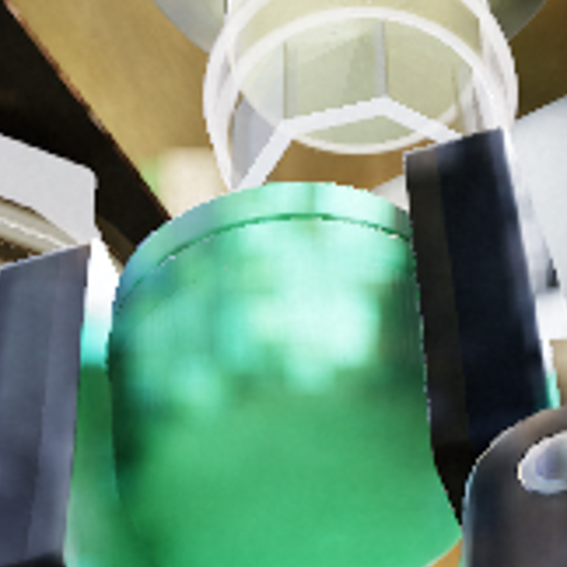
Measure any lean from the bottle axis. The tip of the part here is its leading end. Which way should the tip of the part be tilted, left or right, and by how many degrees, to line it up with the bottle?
Right, 4 degrees
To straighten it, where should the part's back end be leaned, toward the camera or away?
It should be leaned toward the camera.
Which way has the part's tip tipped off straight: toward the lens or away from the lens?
Toward the lens, by 12°.
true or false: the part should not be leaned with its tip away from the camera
false
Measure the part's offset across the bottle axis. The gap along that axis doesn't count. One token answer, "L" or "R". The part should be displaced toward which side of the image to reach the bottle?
R
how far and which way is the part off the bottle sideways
6.0 mm left
